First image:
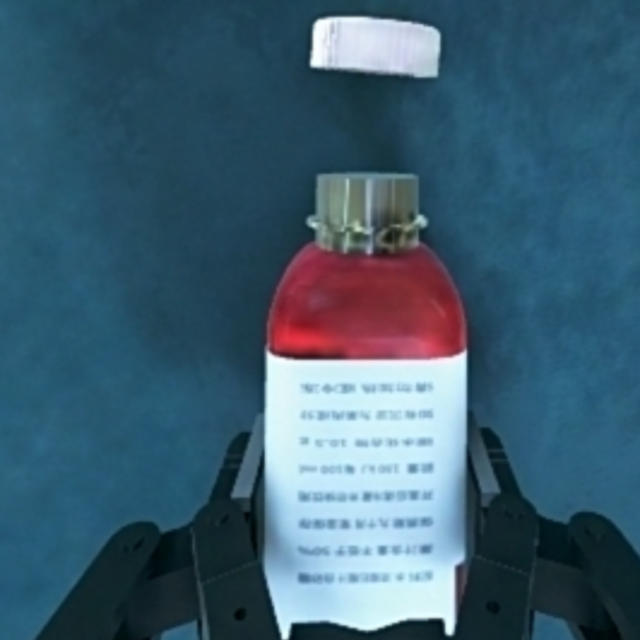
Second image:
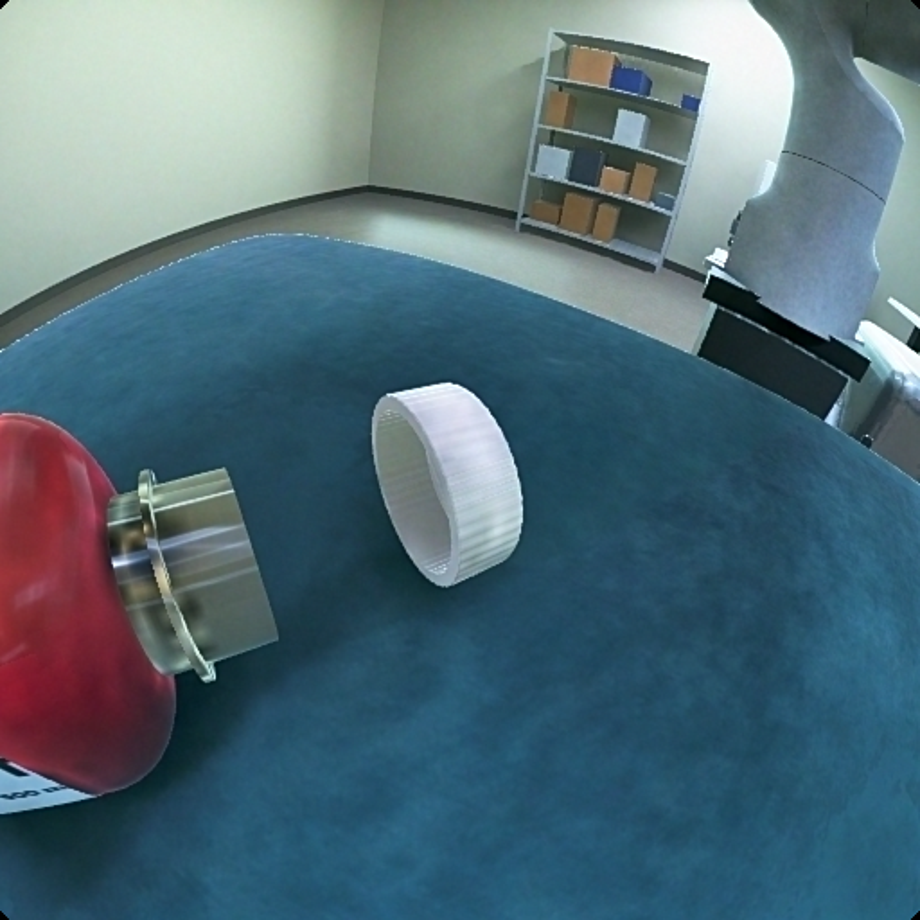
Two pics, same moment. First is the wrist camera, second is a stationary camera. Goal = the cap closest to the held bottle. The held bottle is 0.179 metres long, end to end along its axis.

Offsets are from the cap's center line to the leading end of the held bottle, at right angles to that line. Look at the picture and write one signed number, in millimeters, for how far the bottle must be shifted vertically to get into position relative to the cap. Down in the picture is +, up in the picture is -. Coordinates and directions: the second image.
-1.6 mm

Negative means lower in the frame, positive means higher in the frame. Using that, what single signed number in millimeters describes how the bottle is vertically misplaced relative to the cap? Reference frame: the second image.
-1.6 mm

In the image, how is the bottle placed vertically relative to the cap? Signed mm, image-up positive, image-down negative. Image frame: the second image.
-1.6 mm

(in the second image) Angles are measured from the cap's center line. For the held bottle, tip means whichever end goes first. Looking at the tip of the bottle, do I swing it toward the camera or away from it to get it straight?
Toward

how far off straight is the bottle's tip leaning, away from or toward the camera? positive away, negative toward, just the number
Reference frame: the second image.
+8°

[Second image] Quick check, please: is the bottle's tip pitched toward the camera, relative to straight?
No
